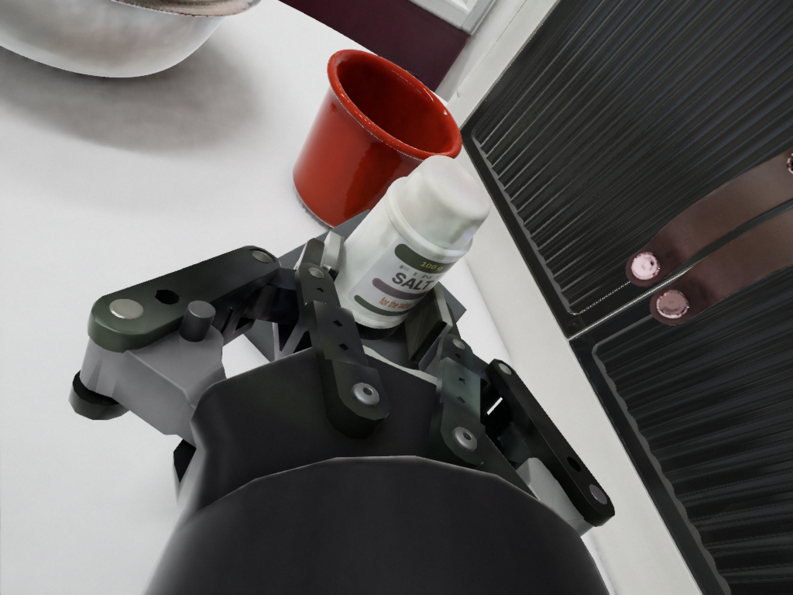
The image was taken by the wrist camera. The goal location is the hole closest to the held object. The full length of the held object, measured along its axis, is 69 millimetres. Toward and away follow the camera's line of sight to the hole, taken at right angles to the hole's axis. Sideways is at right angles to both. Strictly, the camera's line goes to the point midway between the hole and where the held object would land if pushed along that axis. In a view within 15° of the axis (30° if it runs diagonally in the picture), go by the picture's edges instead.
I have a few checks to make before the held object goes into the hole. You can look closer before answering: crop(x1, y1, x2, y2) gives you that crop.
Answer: crop(190, 120, 500, 430)
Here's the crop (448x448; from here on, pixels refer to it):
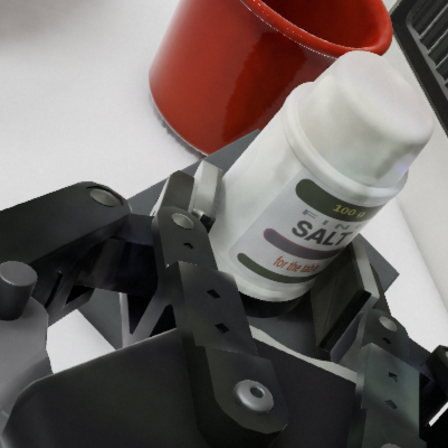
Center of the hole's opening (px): x=247, y=255
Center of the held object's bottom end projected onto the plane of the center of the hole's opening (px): x=246, y=254
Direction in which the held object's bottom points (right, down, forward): [-0.51, 0.52, 0.68]
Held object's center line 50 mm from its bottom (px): x=347, y=137
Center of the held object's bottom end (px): x=258, y=240
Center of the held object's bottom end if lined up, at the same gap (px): x=259, y=241

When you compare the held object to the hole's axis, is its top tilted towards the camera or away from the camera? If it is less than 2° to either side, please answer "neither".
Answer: neither
